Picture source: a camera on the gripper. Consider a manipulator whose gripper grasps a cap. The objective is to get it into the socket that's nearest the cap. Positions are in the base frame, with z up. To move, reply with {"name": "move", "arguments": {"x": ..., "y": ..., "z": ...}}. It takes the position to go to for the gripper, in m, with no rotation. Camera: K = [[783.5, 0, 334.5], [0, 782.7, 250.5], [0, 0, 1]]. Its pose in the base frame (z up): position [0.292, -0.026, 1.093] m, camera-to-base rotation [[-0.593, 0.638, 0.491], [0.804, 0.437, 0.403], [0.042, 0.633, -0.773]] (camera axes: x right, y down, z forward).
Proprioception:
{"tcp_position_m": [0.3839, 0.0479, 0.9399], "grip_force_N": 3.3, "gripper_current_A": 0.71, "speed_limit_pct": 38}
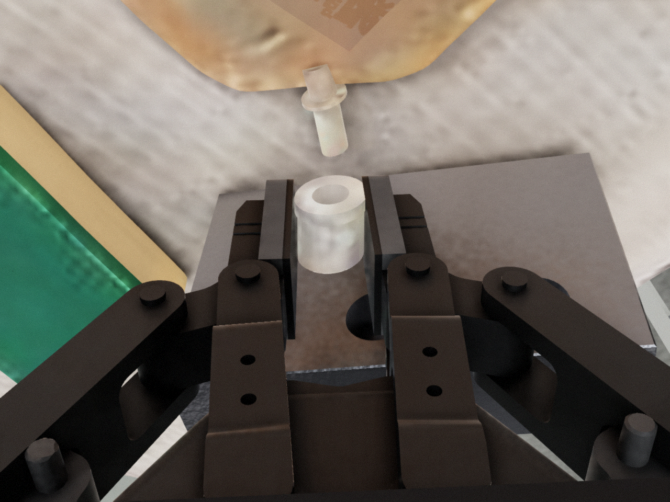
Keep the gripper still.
{"name": "move", "arguments": {"x": 0.3839, "y": 0.0479, "z": 0.9399}}

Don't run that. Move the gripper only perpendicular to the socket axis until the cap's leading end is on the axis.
{"name": "move", "arguments": {"x": 0.3773, "y": 0.0541, "z": 0.9371}}
